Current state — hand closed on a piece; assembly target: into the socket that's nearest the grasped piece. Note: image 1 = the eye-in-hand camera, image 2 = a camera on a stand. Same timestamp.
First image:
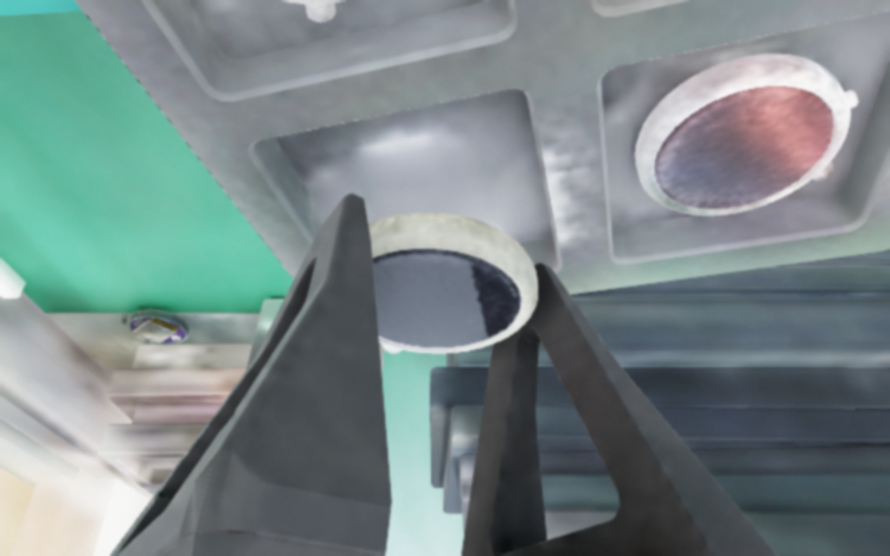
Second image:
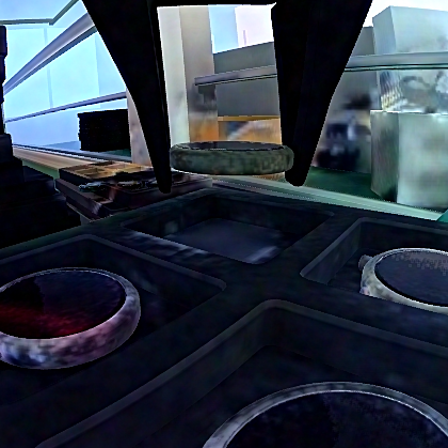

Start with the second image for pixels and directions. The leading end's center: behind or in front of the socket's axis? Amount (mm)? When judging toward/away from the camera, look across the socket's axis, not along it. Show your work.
The second image: leading end at (230, 168), socket at (229, 218)
The first image: leading end at (433, 274), socket at (422, 216)
Let g be the gap along the axis, d the offset away from the second image's camera, and s the offset to the right in the second image
s ≈ 0.8 mm
In the second image it looks 18.2 mm out along the axis: 0.96 g + 0.29 d = 18.2
In the first image it looks 2.6 mm across the axis (right is positive): -0.61 d - 0.79 s = 2.6
Solving: g = 20.6 mm, d = -5.3 mm
Answer: in front, 5.3 mm

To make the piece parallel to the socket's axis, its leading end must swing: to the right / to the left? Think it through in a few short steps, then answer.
Leading end at (230, 168)
10 mm back along its center line: (230, 140)
If it were straight, that would be at (229, 140)
The difference has a component of 1.2 px to the right
At about 2.77 px/mm, that's 1.2 / 2.77 = 0.4 mm
Its back end leans asin(0.4 / 10) = 2° that way, so its leading end points to the left
Answer: right
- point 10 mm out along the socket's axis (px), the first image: (422, 249)
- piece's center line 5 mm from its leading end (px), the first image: (431, 293)
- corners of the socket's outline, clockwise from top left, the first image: (243, 144), (528, 85), (562, 273), (352, 303)
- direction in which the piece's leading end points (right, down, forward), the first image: [0.04, -0.81, 0.59]
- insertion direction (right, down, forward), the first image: [0.00, -0.82, 0.57]
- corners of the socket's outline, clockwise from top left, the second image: (115, 224), (213, 193), (336, 212), (259, 265)
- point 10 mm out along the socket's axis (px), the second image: (229, 193)
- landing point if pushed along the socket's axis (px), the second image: (231, 223)
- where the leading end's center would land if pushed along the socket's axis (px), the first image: (433, 204)

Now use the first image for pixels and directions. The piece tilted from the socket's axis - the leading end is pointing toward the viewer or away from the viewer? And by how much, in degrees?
away, 1°
